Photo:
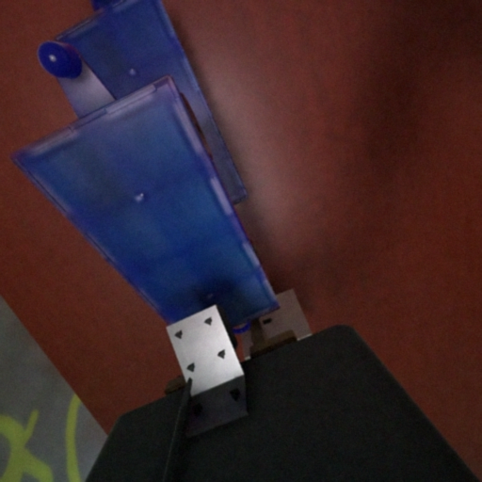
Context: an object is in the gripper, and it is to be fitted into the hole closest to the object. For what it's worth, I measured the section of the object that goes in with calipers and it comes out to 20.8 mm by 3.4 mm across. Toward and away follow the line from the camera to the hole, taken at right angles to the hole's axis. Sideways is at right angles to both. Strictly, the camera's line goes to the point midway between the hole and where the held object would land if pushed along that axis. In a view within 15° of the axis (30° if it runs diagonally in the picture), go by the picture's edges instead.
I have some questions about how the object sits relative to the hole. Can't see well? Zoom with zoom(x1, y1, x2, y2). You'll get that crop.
zoom(170, 230, 320, 380)
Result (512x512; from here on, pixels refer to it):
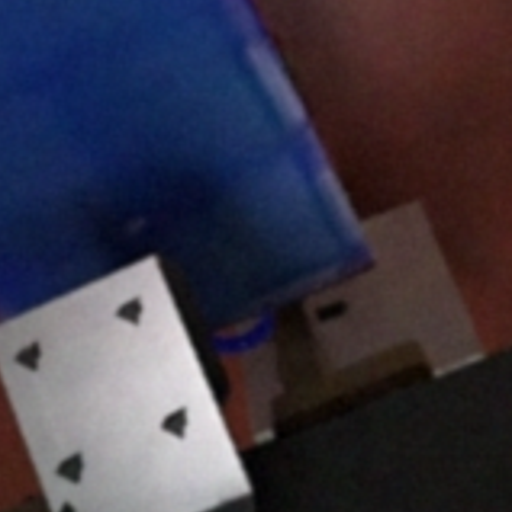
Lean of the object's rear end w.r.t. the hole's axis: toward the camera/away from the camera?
away
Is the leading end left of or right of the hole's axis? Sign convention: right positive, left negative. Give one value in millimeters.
-14.6
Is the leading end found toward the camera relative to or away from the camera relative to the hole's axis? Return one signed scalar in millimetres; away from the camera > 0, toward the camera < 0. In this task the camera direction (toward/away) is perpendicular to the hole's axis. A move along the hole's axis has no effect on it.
-9.8
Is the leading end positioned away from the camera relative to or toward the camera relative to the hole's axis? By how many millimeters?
9.8 mm toward
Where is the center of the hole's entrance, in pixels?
(303, 321)
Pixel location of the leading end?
(249, 346)
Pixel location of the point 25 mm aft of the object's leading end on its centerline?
(207, 285)
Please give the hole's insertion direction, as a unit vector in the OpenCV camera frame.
[0.36, 0.73, 0.57]
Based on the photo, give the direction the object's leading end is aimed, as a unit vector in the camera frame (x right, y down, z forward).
[0.37, 0.75, 0.55]
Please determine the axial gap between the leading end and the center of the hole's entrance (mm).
17.2
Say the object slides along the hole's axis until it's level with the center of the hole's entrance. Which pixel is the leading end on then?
(273, 382)
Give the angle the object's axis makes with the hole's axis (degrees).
2
